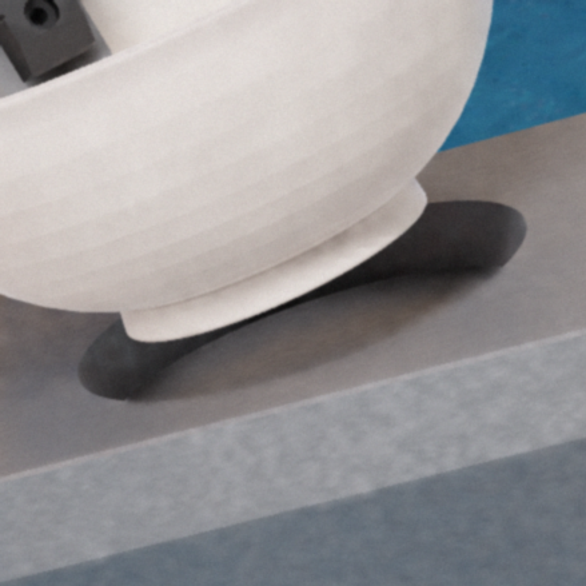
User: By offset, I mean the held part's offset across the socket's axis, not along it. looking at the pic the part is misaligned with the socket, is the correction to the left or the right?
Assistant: to the right
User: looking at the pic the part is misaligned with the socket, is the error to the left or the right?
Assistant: to the left
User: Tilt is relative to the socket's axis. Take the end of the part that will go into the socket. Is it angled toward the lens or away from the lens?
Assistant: Toward the lens
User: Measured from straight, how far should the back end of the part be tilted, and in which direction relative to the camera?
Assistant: 3°, toward the camera
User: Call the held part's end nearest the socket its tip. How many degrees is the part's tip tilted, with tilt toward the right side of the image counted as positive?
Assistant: 5°
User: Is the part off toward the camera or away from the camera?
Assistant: away from the camera
